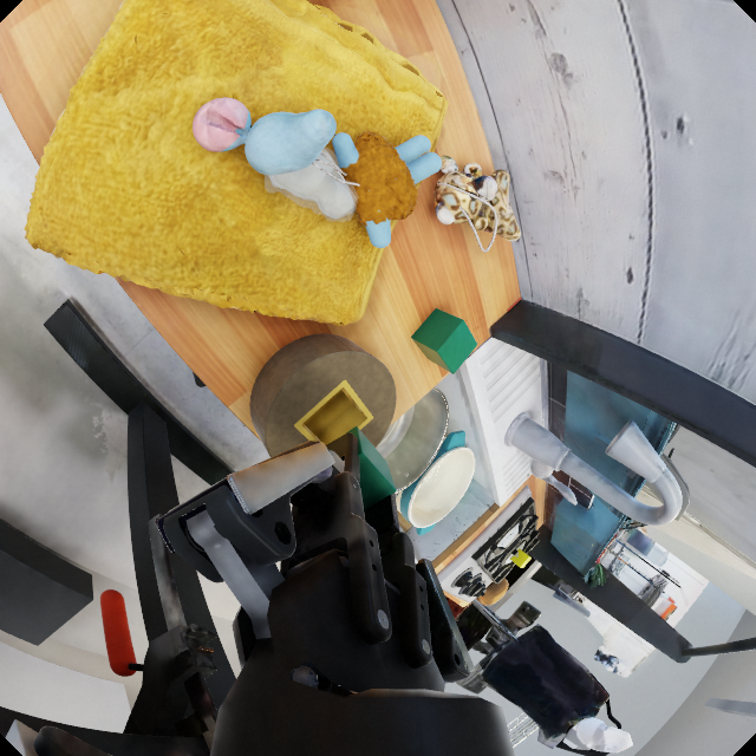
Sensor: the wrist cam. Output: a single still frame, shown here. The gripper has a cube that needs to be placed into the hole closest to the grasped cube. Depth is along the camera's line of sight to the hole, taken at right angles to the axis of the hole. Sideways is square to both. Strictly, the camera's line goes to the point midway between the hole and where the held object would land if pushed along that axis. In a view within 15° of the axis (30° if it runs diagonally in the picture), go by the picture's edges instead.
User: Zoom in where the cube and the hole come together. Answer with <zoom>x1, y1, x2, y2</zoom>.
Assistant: <zoom>250, 340, 410, 500</zoom>
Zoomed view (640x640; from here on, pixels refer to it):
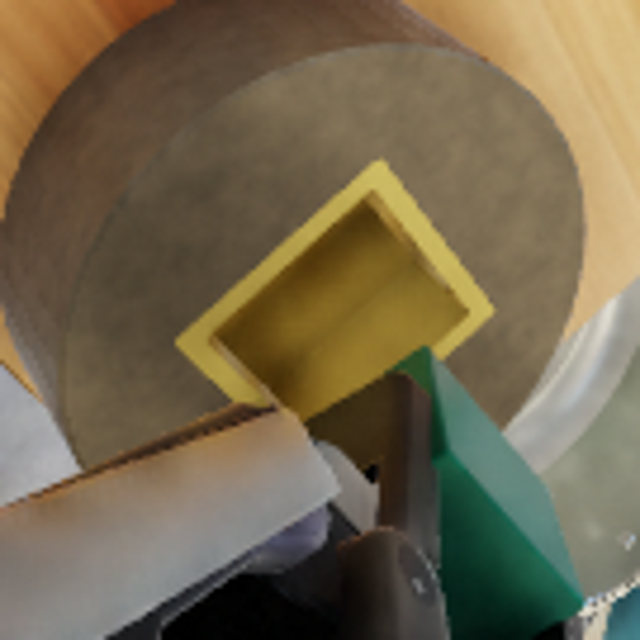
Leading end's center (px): [403, 476]
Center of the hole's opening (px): [344, 326]
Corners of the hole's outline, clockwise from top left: [204, 339], [373, 187], [471, 313], [319, 452]
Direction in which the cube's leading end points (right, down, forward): [-0.14, -0.30, 0.94]
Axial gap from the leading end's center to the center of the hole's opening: 23 mm
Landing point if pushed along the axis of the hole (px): [325, 386]
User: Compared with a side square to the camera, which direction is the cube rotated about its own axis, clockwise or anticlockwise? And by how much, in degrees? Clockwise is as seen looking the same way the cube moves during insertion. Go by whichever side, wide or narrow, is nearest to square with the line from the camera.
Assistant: 30° anticlockwise
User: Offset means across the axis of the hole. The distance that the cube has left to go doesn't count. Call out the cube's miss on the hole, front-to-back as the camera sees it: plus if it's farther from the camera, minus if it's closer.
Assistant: +7 mm
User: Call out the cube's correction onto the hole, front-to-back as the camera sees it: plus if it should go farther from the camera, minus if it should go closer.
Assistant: -7 mm
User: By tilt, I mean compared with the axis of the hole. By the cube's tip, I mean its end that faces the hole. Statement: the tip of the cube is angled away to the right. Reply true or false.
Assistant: true
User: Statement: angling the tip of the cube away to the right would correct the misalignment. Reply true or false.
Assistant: false
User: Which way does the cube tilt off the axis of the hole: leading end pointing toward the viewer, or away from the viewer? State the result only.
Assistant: Away
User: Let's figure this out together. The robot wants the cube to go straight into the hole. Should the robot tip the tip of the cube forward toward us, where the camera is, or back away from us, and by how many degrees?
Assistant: Forward toward us, 23 degrees.
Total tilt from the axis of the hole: 27°
